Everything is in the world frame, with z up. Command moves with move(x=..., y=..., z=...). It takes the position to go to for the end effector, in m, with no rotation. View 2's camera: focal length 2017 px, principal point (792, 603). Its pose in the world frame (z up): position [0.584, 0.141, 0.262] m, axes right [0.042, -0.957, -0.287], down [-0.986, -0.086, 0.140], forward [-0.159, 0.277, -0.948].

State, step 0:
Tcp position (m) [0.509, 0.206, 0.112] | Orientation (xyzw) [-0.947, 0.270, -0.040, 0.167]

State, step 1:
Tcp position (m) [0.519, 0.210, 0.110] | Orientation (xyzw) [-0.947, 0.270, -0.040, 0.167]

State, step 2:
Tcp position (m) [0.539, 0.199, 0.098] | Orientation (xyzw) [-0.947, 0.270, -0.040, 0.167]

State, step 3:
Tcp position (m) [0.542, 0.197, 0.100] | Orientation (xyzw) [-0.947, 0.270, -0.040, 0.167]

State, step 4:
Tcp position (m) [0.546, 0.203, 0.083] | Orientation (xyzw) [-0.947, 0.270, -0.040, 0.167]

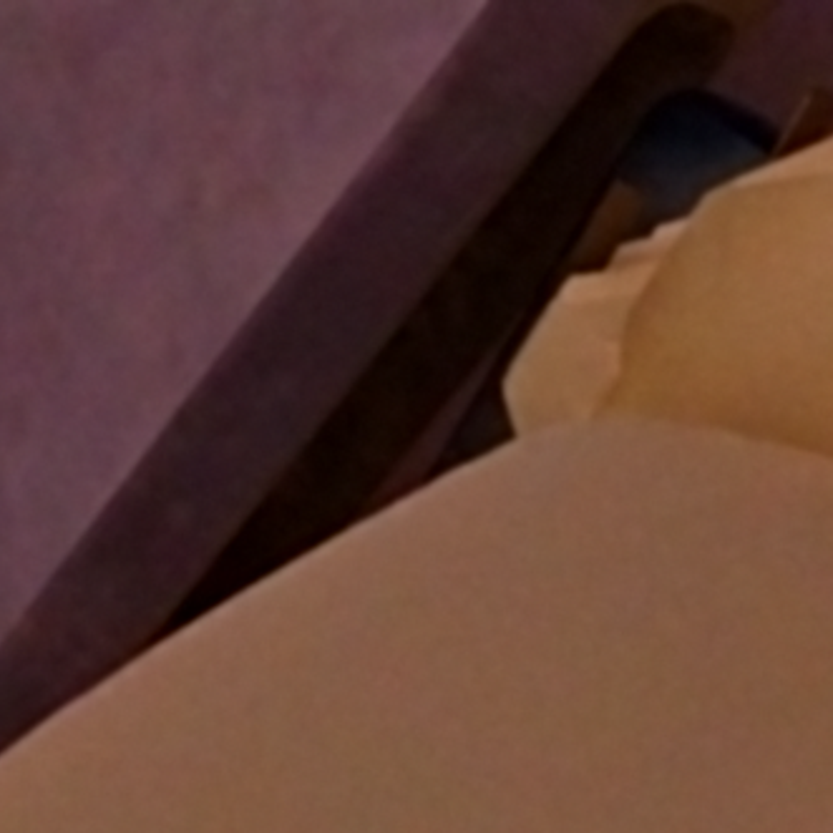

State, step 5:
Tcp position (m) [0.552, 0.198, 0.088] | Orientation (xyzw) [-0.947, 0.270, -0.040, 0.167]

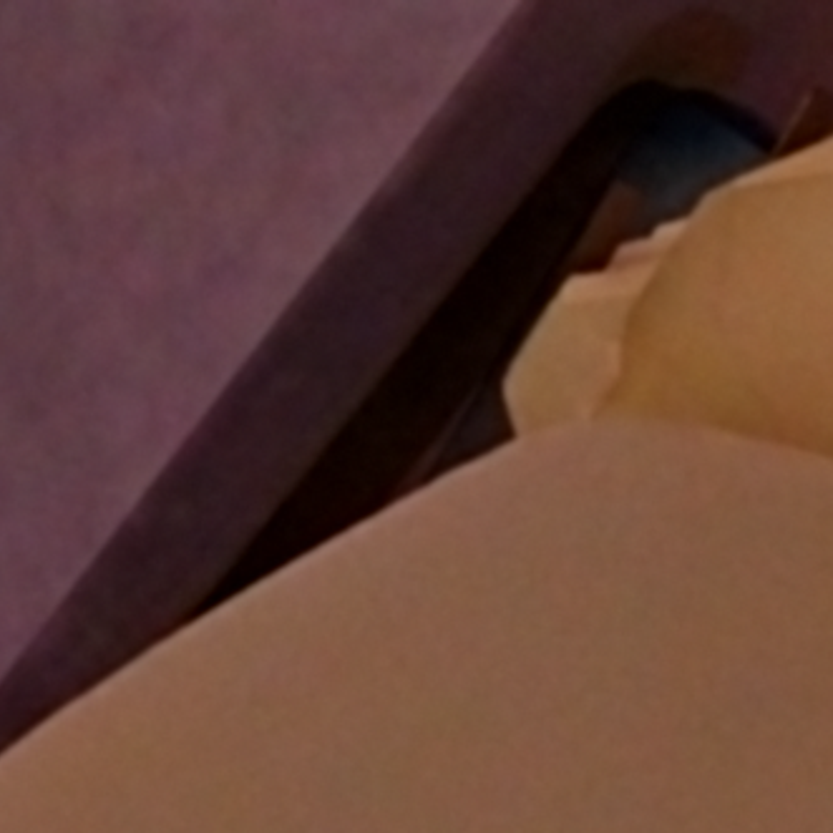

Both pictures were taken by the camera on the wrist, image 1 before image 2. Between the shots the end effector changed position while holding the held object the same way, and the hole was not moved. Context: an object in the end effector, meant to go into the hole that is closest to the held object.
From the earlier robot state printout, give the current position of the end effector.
[0.552, 0.198, 0.088]
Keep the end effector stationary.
move(x=0.552, y=0.198, z=0.088)
